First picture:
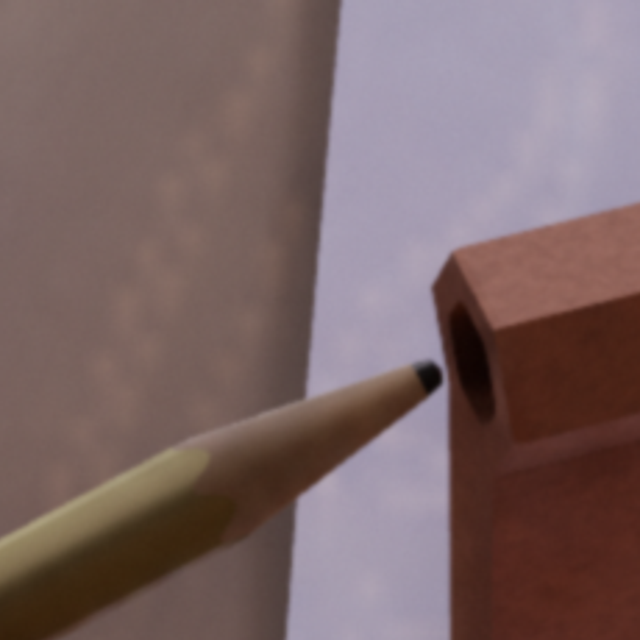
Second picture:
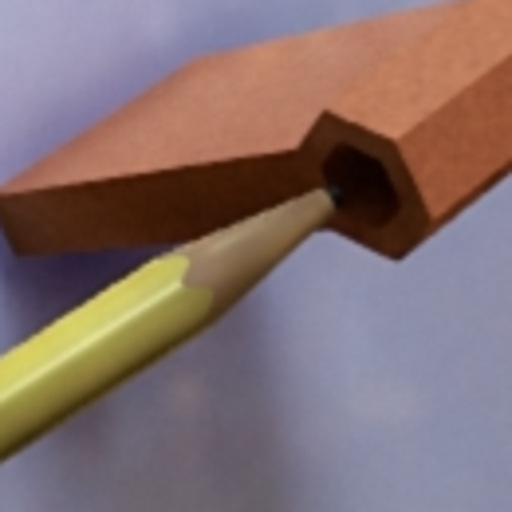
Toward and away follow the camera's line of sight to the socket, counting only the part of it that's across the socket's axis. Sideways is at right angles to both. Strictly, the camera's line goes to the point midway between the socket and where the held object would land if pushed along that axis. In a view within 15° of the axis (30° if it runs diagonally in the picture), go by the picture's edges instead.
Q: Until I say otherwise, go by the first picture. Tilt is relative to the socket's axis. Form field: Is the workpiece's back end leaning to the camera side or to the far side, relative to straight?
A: The back end leans 11.4° to the far side.
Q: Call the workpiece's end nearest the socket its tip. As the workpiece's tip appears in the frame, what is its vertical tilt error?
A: Tip tilted up
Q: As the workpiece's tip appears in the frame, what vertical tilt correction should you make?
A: Tip tilted down
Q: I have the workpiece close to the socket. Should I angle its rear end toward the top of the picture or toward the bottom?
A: Top
